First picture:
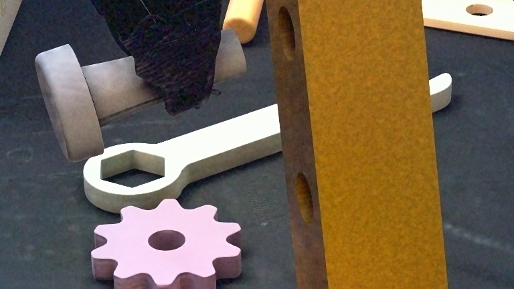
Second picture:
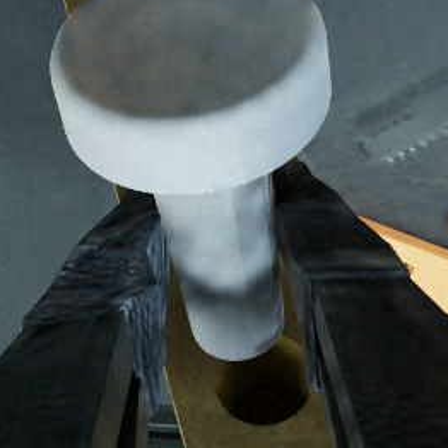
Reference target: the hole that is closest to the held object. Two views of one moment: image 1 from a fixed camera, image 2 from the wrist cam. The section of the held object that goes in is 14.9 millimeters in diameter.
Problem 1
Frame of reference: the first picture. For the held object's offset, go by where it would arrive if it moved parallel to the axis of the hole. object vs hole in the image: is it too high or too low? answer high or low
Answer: low
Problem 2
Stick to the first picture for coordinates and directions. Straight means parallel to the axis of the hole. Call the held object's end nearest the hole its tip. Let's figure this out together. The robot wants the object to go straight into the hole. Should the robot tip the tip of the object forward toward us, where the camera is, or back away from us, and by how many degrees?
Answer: Back away from us, 3.0 degrees.
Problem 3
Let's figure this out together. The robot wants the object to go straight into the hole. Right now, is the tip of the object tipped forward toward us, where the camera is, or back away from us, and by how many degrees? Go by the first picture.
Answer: Forward toward us, 3.0 degrees.
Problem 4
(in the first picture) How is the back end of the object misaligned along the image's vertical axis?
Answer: Tilted down
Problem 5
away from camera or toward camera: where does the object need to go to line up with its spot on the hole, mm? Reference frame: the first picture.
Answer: away from camera, 1.5 mm
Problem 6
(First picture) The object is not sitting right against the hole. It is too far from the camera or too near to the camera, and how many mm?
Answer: Too near to the camera, by 1.5 mm.
